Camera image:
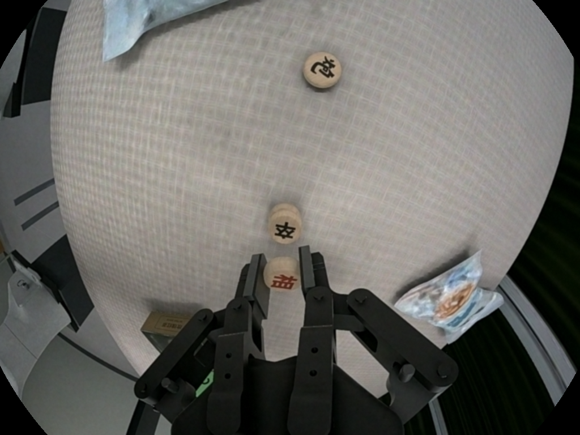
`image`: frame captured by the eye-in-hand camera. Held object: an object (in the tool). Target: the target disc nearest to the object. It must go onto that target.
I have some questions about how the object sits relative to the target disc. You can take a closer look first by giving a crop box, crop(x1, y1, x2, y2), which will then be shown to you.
crop(240, 180, 350, 290)
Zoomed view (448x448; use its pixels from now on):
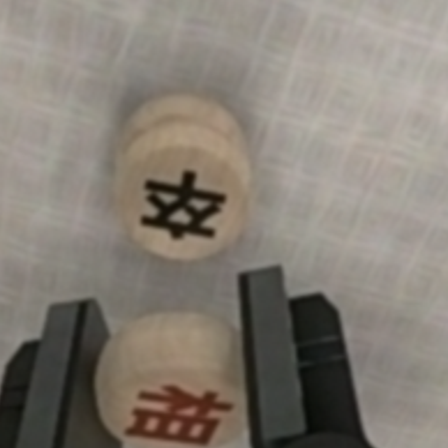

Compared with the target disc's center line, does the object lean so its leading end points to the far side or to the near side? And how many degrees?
Near side, 11 degrees

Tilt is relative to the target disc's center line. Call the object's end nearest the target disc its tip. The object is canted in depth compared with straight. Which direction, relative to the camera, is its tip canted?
Toward the camera

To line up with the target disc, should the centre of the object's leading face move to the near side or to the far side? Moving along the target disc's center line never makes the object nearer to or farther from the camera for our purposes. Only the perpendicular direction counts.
Near side

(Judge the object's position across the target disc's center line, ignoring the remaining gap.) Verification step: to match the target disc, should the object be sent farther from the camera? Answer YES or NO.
NO
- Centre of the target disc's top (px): (182, 205)
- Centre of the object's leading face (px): (177, 357)
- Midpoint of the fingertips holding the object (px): (179, 357)
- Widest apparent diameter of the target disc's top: 135 px
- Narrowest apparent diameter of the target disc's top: 116 px
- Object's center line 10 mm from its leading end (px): (179, 410)
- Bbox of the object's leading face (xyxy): [100, 306, 254, 403]
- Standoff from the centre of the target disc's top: 28 mm
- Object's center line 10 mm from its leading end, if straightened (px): (174, 401)
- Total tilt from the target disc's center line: 12 degrees
